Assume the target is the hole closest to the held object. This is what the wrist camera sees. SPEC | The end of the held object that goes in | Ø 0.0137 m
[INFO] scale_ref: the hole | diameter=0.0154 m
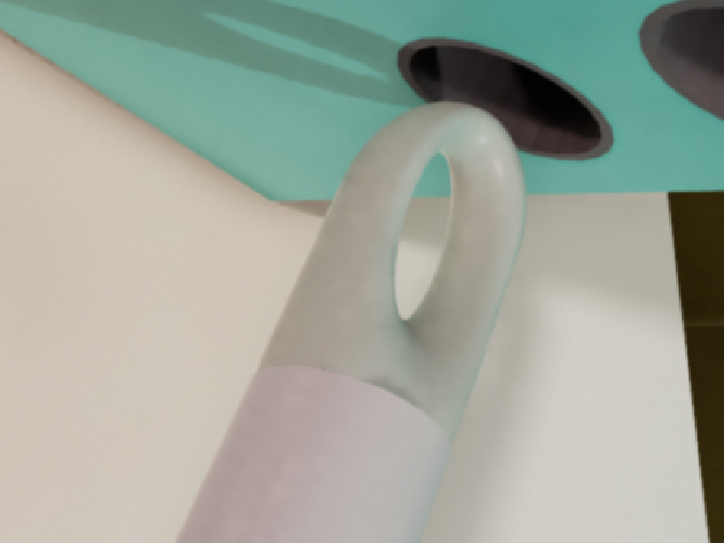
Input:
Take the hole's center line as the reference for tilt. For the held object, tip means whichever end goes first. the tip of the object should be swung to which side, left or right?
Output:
right
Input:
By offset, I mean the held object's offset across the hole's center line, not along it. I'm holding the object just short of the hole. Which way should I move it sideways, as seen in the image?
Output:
Right.
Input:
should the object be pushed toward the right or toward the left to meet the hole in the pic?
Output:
toward the right
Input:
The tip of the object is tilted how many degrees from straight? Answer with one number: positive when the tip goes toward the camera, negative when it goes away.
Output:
-12°
